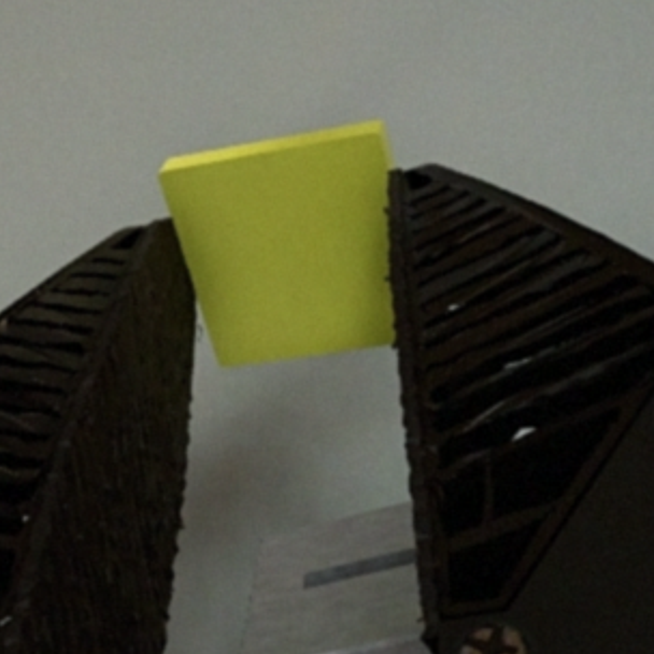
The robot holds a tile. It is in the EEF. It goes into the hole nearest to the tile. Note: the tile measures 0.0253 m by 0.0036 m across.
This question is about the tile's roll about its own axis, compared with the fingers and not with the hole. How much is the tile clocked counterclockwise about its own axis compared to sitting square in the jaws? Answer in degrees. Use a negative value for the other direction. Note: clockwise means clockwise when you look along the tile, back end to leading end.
-5.4
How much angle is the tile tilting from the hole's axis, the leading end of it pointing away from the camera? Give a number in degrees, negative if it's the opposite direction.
+14.9
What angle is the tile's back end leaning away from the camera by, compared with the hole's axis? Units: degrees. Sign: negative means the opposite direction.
-14.9
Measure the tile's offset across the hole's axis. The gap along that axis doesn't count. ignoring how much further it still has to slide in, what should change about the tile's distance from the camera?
make it closer
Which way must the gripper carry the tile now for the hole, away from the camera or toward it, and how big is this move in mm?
Toward the camera, 2.6 mm.
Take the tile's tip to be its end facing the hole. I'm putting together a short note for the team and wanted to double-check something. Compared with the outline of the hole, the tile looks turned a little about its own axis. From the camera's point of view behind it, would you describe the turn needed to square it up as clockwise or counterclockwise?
Counterclockwise
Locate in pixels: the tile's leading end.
[325, 346]
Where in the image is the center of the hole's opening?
[413, 555]
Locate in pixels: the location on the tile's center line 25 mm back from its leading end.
[269, 148]
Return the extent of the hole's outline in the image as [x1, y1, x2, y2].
[302, 521, 526, 589]
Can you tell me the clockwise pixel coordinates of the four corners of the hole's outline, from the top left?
[304, 573], [522, 521], [526, 536], [302, 589]
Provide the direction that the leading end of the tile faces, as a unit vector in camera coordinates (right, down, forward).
[0.26, 0.86, 0.44]
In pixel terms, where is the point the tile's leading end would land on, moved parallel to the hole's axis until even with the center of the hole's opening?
[383, 555]
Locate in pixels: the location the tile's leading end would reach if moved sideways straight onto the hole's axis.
[355, 343]
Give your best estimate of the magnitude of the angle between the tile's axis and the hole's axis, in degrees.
14.9 degrees
